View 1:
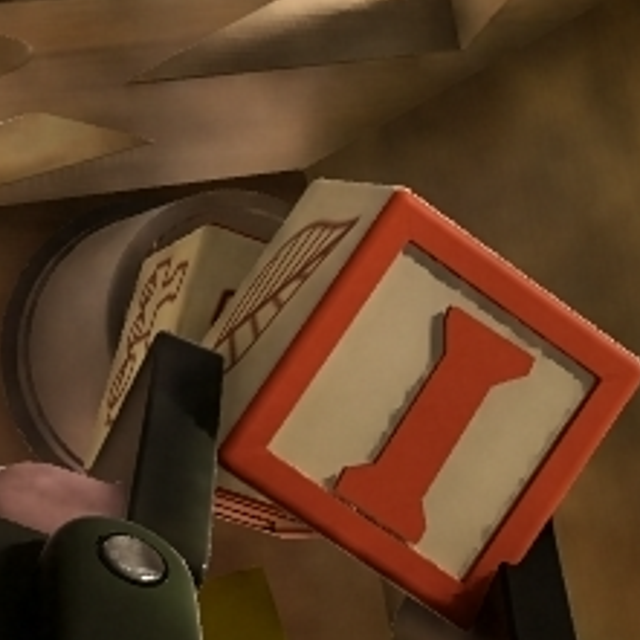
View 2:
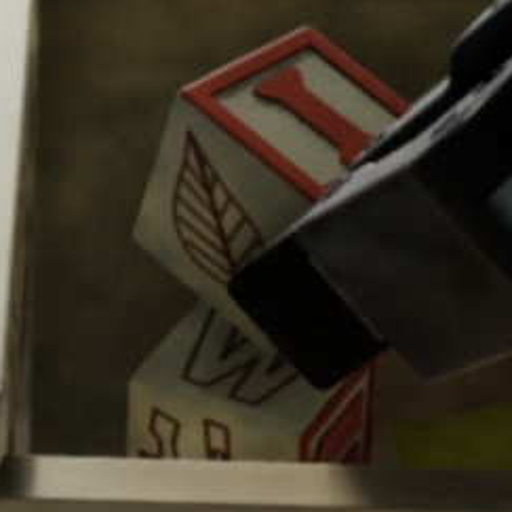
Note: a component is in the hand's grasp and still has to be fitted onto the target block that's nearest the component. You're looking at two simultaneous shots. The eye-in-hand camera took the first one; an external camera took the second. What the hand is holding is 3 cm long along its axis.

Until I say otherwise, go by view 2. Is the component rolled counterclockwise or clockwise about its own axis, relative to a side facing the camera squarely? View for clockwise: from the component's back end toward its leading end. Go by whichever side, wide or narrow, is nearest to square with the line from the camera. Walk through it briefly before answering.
Across its leading end, its midline runs from [194, 203] to [335, 320]
Square to the camera, that would run from [171, 228] to [357, 294]
So it's rolled about 30° clockwise
Answer: Clockwise

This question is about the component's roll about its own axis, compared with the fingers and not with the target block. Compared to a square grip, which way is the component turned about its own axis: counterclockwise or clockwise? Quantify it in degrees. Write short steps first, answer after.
Across its leading end, its midline runs from [194, 203] to [335, 320]
Square in the fingers, that would run from [182, 211] to [346, 311]
So it's rolled about 12° clockwise
Answer: Clockwise, 12 degrees

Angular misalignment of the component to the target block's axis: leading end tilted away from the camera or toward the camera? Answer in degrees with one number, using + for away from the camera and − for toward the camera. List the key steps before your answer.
If it were straight, the component would be seen about 55° from end-on
It's seen about 49° from end-on
Its back end leans 55 - 49 = 6° toward the camera, so its leading end points away from the camera
Answer: 6

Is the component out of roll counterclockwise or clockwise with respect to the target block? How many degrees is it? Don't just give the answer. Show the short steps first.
Across its leading end, its midline runs from [194, 203] to [335, 320]
Matched to the target block, that would run from [179, 214] to [349, 308]
So it's rolled about 16° clockwise
Answer: Clockwise, 16 degrees
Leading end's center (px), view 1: [346, 369]
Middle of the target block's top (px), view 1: [291, 379]
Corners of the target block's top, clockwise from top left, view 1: [208, 217], [437, 298], [375, 542], [136, 467]
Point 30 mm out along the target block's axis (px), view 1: [392, 356]
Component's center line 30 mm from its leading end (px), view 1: [435, 414]
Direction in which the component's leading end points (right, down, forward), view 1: [-0.18, -0.08, 0.98]
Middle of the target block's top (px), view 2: [256, 355]
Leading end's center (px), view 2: [264, 261]
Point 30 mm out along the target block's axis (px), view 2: [266, 193]
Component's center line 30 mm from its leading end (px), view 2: [315, 114]
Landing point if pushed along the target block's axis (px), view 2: [257, 356]
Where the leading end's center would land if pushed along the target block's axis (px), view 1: [290, 381]

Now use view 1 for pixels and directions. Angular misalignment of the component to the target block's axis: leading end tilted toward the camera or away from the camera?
Away
